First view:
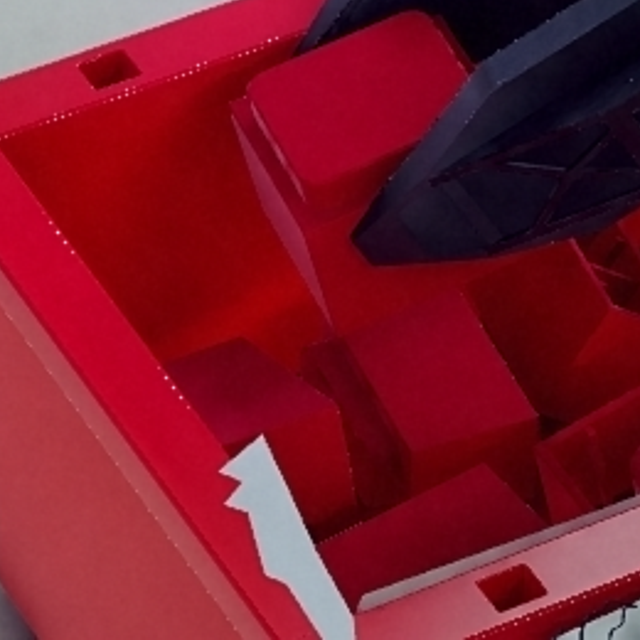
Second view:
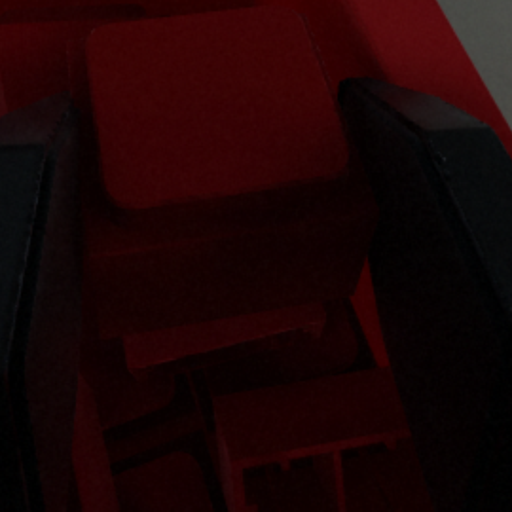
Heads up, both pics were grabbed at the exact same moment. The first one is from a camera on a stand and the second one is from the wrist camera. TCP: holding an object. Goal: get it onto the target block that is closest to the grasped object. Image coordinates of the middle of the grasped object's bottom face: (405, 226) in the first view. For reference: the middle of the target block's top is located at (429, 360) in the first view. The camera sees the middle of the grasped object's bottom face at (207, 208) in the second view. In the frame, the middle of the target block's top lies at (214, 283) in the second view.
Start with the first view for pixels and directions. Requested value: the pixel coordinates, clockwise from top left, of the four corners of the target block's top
(320, 304), (449, 269), (540, 416), (409, 454)

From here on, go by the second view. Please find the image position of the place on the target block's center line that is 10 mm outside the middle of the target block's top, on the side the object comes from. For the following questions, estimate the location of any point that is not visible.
(211, 266)

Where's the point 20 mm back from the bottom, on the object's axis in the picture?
(210, 112)

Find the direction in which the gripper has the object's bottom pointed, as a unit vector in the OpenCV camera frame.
[-0.04, 0.68, 0.73]

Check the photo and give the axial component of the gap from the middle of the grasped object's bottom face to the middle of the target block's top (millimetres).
24.9 mm

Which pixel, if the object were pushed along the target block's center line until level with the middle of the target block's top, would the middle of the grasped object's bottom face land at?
(215, 259)

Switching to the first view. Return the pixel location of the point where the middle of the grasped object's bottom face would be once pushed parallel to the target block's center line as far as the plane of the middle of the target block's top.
(402, 362)

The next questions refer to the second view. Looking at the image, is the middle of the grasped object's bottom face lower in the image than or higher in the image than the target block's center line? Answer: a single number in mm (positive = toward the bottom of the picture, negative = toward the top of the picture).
-3.7

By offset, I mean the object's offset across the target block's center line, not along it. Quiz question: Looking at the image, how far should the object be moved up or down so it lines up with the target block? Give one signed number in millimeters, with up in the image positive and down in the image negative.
-3.7 mm

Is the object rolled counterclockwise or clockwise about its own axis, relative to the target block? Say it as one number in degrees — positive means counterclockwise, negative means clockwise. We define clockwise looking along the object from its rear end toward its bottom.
-2.2

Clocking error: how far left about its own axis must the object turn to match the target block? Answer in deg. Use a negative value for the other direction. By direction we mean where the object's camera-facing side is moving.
-2.2

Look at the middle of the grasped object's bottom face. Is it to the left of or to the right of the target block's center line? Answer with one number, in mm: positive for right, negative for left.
0.1

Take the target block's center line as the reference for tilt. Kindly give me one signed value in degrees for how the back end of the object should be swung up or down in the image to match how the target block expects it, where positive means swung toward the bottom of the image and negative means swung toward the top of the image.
+13.9°

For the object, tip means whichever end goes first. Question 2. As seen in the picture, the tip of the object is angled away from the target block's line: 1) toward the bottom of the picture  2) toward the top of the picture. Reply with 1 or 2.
1

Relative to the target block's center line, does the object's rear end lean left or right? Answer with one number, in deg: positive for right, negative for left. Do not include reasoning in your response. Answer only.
3.6

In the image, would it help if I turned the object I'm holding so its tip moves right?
Yes

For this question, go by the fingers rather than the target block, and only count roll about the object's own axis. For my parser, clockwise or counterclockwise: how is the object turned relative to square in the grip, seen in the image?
counterclockwise

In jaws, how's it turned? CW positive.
-7.4°

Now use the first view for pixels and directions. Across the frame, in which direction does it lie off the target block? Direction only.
left

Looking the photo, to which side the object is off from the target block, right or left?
Left
